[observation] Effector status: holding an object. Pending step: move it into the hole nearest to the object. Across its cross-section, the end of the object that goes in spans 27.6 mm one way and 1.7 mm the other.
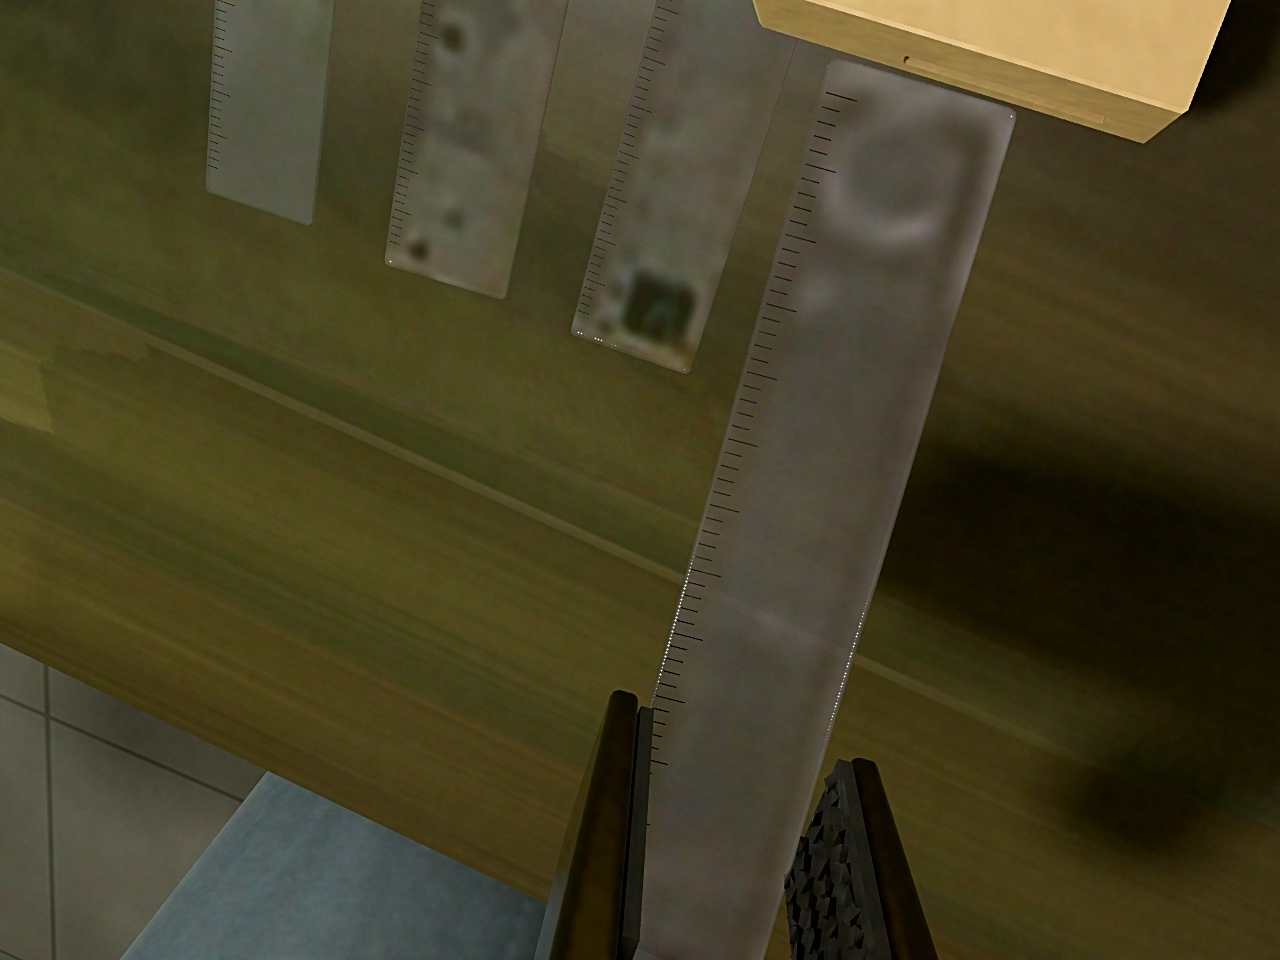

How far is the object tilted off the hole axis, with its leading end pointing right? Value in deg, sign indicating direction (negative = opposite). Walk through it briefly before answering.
Leading end at (925,82)
50 mm back along its center line: (824,428)
If it were straight, that would be at (803,421)
The difference has a component of 22.2 px right
At about 6.94 px/mm, that's 22.2 / 6.94 = 3.2 mm
Its back end leans asin(3.2 / 50) = 4° that way, so its leading end points left
=> -4
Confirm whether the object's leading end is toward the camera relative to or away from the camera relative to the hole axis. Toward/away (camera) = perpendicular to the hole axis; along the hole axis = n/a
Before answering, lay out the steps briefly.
Leading end at (925,82), hole at (1004,89)
Gap along the axis ≈ 4.8 mm
Pushed straight in, it lands at (937,48)
Its miss has a component of 20.2 px toward the camera
Scale that way ≈ 1.73 px/mm
Offset = 20.2 / 1.73 = 11.7 mm
=> toward
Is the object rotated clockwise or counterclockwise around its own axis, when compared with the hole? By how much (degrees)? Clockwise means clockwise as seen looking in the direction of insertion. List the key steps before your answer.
Across its leading end, its midline runs from (834,57) to (1015,108)
Matched to the hole, that would run from (832,60) to (1019,104)
So it's rolled about 11° clockwise
=> clockwise, 11°
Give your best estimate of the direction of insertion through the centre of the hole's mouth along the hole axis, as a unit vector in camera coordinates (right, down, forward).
[0.32, -0.94, -0.15]
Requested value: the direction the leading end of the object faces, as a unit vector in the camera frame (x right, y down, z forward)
[0.26, -0.95, -0.15]
